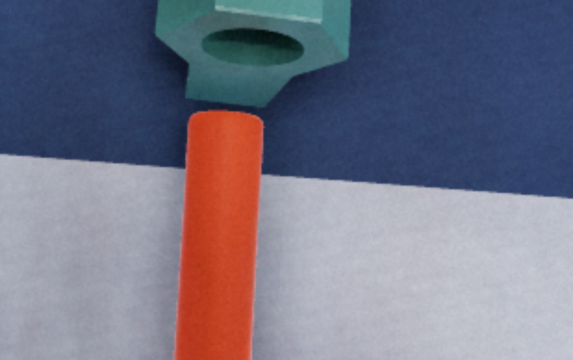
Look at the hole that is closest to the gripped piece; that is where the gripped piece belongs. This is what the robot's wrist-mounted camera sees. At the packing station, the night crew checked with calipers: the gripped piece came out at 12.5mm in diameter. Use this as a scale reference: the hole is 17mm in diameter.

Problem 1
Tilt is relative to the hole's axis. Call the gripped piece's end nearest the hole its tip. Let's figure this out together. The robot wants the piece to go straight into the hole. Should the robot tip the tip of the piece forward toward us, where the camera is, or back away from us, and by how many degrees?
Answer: Back away from us, 5 degrees.
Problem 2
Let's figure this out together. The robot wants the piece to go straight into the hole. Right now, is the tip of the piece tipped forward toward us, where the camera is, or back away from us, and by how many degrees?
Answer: Forward toward us, 5 degrees.
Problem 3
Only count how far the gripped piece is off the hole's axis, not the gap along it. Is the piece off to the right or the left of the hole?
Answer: It's off to the left.
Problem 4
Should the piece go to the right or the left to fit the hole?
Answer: It should go to the right.
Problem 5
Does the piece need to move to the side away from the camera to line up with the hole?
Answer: No
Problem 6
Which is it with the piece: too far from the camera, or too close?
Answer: Too far from the camera, 5 mm.
